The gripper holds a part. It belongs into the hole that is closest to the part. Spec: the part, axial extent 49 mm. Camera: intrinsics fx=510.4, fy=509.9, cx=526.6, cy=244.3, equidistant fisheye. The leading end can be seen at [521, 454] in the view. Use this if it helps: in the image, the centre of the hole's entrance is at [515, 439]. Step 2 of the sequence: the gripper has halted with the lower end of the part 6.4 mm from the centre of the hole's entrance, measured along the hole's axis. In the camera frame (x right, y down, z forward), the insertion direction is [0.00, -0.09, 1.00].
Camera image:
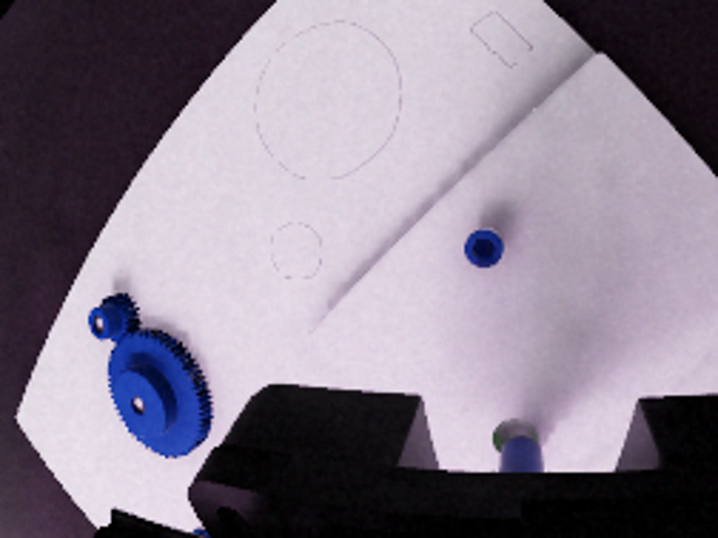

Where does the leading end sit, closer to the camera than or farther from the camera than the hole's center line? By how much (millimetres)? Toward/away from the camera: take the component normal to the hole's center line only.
Farther, 2.9 mm
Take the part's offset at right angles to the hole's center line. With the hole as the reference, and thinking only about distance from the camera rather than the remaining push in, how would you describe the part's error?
Further from the camera than the target
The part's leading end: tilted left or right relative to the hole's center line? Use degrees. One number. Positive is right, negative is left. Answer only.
0
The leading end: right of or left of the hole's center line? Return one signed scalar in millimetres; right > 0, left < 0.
2.3
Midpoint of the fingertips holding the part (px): [519, 481]
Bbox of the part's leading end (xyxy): [500, 435, 543, 472]
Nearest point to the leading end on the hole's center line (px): [515, 447]
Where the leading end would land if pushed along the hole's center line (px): [521, 446]
